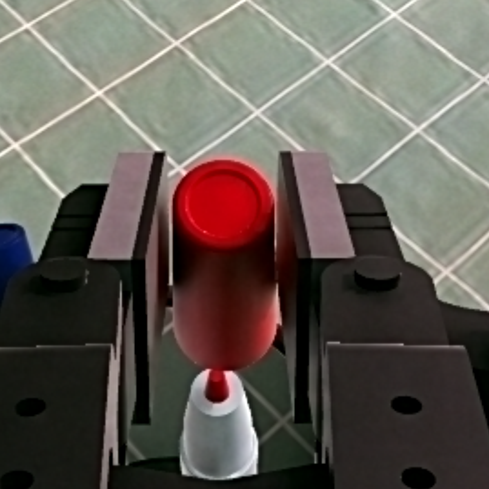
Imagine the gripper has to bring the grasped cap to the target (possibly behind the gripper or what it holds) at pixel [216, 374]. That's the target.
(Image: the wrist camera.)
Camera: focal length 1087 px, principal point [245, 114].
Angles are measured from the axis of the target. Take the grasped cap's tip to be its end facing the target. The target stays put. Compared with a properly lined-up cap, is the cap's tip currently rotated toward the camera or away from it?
The tip is rotated 9.4° away from the camera.
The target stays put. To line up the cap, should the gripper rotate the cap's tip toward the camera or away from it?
Rotate the tip 9.4° toward the camera.
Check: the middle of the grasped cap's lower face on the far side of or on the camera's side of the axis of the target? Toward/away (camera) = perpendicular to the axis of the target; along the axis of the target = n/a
Camera's side
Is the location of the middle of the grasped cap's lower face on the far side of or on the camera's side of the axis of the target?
Camera's side
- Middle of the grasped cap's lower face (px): [225, 321]
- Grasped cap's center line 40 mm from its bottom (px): [223, 216]
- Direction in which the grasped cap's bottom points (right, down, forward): [-0.01, 0.51, 0.86]
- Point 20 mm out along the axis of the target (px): [215, 320]
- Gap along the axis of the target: 26.9 mm
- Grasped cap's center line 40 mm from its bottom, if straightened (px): [223, 174]
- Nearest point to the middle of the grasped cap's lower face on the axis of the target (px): [214, 299]
